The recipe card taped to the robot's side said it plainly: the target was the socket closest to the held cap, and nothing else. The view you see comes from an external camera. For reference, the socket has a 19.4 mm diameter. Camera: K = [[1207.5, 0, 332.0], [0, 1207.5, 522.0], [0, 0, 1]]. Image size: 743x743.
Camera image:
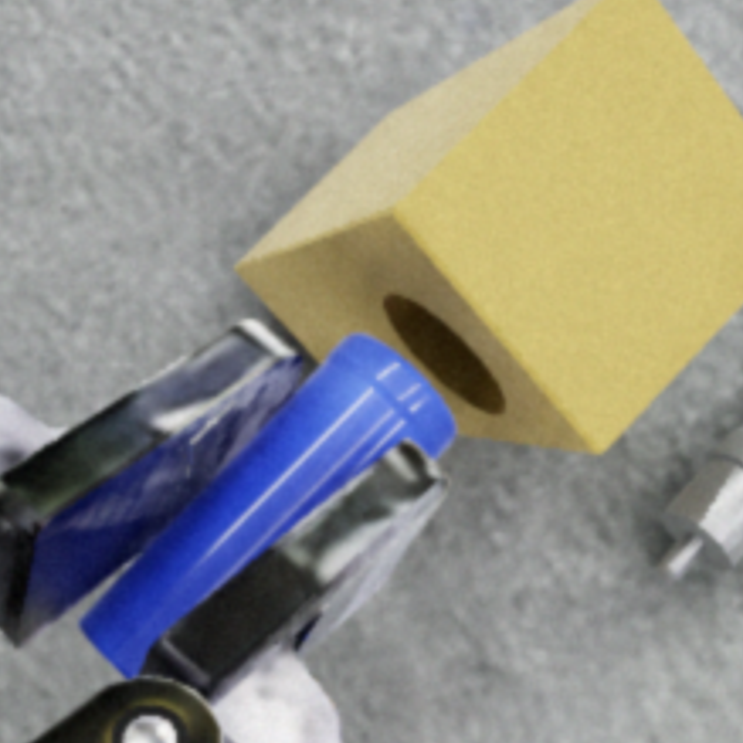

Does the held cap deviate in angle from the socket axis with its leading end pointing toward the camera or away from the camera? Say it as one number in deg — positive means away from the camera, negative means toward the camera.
1
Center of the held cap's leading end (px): (405, 383)
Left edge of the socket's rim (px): (384, 297)
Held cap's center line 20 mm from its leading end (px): (285, 507)
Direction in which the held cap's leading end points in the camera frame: [0.68, -0.72, 0.13]
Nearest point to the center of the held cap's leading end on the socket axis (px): (408, 391)
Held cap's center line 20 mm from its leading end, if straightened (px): (284, 507)
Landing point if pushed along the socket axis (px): (440, 346)
